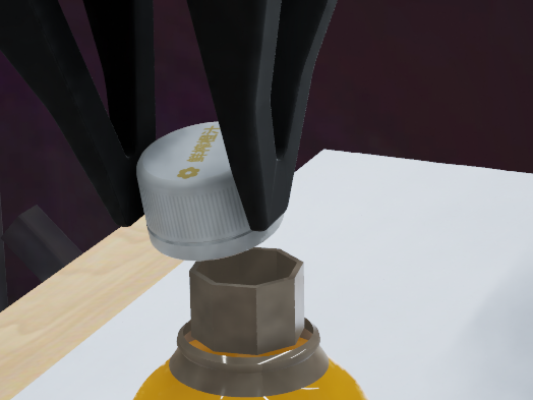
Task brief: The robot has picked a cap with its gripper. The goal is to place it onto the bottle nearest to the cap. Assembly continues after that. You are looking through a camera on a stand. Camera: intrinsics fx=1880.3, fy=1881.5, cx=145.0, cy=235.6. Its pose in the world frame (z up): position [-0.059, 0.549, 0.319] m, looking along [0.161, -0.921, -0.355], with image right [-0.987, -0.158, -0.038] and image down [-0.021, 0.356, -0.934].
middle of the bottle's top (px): (246, 266)
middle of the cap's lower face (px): (216, 224)
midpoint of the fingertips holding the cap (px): (201, 220)
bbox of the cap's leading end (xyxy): [149, 190, 284, 261]
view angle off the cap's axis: 61°
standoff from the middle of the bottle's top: 6.6 mm
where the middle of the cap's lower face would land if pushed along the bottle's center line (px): (217, 252)
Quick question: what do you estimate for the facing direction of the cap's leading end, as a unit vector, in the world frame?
[-0.15, -0.17, -0.97]
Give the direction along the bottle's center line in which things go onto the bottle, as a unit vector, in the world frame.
[0.00, 0.00, -1.00]
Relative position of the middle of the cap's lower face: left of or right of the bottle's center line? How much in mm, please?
left, 6.5 mm
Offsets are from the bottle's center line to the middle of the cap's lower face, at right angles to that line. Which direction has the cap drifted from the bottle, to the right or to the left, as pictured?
It has drifted to the left.
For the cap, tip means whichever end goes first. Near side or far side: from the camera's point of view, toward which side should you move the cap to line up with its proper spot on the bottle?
Near side
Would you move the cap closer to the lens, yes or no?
Yes
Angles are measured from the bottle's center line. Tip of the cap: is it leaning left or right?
Right.
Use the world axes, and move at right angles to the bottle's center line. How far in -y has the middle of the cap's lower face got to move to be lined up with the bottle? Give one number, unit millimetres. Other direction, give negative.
-8.3
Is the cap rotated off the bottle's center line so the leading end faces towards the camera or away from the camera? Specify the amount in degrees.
away, 9°
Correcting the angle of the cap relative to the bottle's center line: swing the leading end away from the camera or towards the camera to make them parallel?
towards
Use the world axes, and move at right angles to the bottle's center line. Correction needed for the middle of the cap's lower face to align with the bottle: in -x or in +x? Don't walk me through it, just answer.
-x
